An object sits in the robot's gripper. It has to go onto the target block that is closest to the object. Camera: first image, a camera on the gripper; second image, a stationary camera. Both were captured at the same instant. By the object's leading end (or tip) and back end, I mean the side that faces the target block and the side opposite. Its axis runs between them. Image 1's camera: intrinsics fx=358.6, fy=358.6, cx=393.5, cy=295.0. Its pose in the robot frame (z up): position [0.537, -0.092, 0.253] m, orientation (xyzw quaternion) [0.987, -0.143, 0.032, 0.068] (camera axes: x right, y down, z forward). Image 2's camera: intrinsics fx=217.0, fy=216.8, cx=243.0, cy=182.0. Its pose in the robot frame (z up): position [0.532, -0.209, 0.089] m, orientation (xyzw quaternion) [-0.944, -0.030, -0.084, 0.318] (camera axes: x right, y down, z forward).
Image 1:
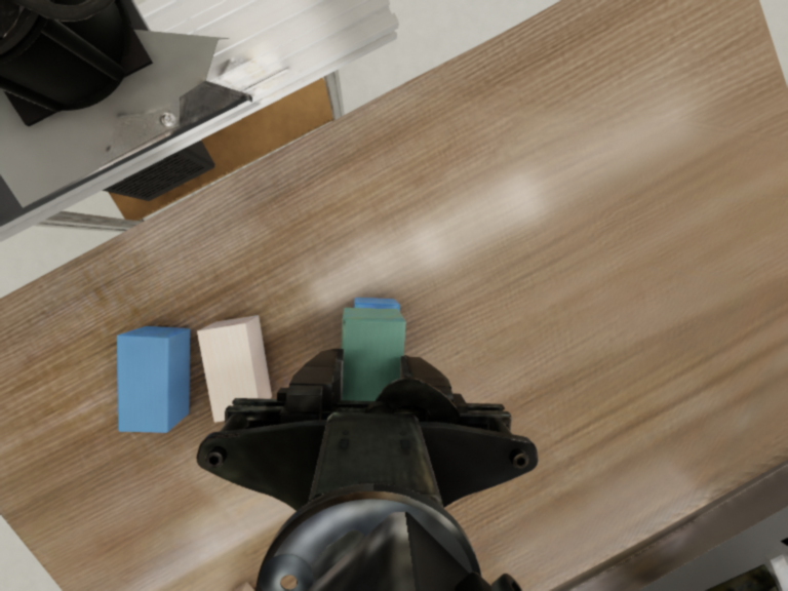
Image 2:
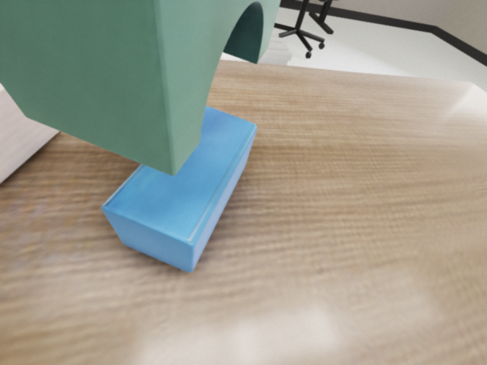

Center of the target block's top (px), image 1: [374, 350]
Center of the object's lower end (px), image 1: [368, 361]
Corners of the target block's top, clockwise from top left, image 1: [354, 302], [400, 304], [394, 396], [349, 395]
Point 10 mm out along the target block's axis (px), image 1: [375, 354]
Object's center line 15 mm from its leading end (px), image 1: [369, 371]
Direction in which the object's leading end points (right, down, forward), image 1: [-0.09, -0.16, 0.98]
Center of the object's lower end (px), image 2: [183, 73]
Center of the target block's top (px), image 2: [196, 155]
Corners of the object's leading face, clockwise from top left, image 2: [25, 119], [188, 20], [268, 48], [174, 179]
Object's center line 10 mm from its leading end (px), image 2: [181, 30]
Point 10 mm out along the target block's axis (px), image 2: [196, 134]
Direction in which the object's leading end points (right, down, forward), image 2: [-0.17, 0.57, 0.80]
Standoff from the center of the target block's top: 28 mm
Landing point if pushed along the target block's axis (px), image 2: [186, 149]
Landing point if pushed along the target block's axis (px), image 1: [368, 348]
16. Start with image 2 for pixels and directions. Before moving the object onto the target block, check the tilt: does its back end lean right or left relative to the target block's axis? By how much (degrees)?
1° left
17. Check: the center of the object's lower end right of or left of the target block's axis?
Left
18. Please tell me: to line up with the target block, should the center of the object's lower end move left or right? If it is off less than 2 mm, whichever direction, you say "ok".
Right
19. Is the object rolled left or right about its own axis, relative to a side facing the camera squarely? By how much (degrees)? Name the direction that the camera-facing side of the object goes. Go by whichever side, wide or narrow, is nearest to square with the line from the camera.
30° left
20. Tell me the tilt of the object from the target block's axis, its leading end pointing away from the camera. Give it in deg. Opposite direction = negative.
2
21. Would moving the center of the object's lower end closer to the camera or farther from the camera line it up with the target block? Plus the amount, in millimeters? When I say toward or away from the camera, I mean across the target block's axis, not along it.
3 mm closer
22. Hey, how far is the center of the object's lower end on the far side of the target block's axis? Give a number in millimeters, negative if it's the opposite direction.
3
